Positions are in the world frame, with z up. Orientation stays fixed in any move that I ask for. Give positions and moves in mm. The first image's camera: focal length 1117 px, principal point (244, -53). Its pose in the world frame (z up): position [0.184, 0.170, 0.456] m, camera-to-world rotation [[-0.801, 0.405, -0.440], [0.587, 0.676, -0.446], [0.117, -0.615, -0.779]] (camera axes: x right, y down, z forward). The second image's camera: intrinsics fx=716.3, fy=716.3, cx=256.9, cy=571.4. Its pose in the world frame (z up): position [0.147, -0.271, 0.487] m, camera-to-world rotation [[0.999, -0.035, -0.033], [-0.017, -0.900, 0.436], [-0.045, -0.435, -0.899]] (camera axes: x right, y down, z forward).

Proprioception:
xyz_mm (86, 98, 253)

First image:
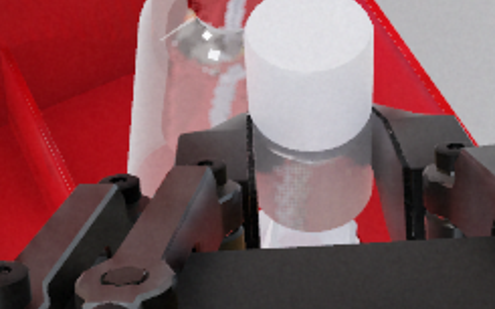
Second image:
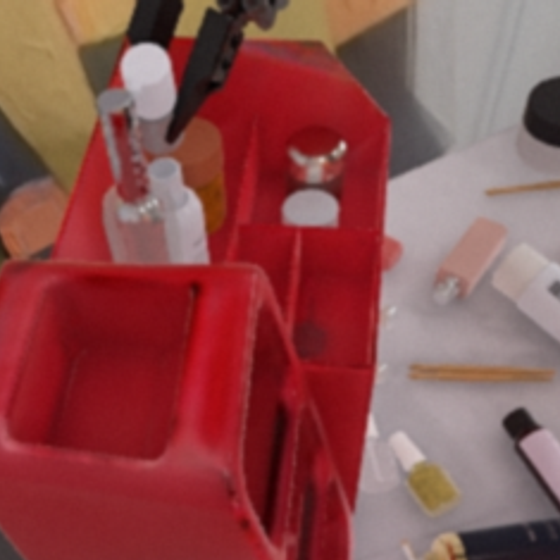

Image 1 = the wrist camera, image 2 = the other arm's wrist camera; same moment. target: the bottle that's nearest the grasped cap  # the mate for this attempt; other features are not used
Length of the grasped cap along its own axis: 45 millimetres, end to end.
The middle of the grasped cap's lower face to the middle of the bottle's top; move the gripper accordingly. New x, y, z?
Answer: (83, 101, 232)
